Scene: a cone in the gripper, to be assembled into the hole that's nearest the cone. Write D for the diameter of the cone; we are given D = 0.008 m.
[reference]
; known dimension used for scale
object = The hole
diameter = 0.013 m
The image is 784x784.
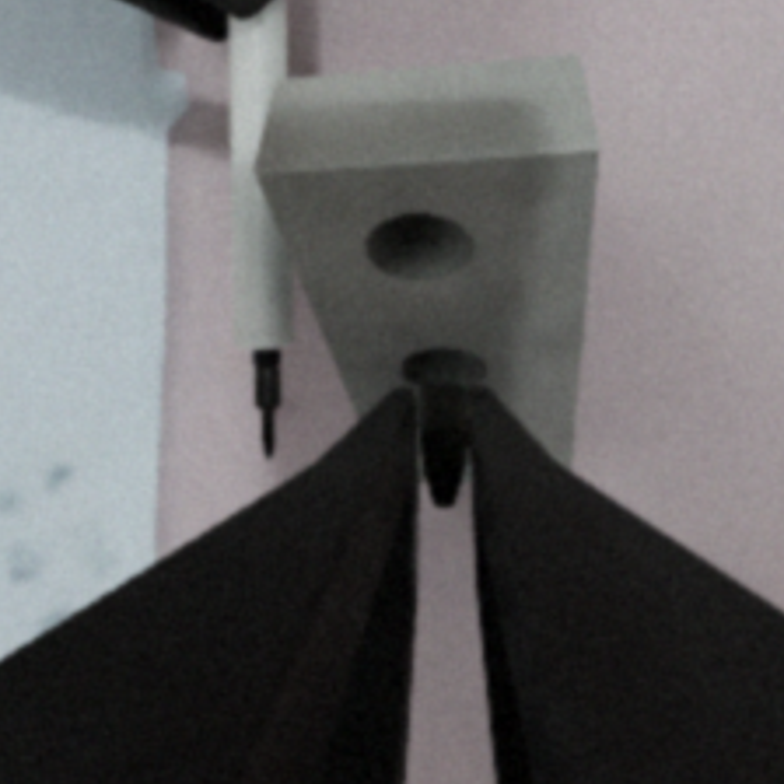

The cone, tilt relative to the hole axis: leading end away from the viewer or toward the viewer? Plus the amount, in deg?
Toward, 5°
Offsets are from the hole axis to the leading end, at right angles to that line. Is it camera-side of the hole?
No.
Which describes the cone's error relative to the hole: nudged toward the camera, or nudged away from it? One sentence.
It's nudged away from the camera.
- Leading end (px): (443, 392)
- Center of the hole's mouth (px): (443, 370)
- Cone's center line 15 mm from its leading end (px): (444, 497)
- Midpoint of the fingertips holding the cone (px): (442, 424)
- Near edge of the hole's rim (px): (443, 348)
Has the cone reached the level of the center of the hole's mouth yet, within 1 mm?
Yes
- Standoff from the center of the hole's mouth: 1 mm
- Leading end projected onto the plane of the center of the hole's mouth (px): (443, 386)
